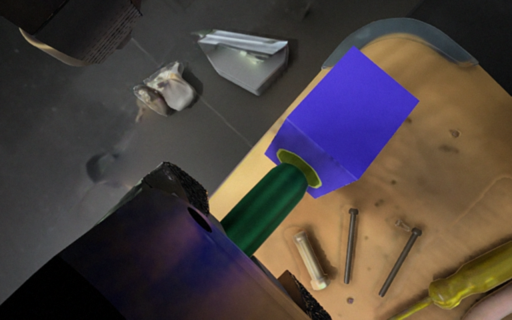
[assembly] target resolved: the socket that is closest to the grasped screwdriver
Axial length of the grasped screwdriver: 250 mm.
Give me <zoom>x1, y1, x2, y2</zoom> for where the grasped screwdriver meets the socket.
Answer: <zoom>220, 140, 370, 290</zoom>
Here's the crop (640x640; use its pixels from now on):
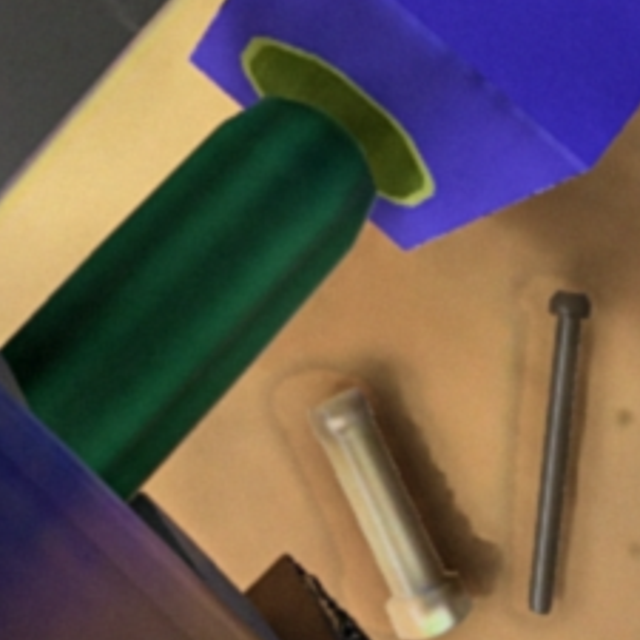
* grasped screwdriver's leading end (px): [335, 131]
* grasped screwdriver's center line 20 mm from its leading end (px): [227, 247]
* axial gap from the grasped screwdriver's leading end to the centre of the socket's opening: 1.3 mm
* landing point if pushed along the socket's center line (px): [341, 123]
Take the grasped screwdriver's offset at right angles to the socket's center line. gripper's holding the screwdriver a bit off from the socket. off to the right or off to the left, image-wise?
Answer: to the right
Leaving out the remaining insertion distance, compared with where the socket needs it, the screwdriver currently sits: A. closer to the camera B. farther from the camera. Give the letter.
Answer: A
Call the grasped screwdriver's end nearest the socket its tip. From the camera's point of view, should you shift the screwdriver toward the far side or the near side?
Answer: The far side
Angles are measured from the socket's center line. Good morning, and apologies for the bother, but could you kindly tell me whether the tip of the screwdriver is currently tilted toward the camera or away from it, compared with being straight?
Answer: Toward
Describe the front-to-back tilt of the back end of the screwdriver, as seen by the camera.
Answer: Leaning away from the camera
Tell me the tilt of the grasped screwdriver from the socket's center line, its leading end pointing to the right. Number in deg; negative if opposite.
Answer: +2
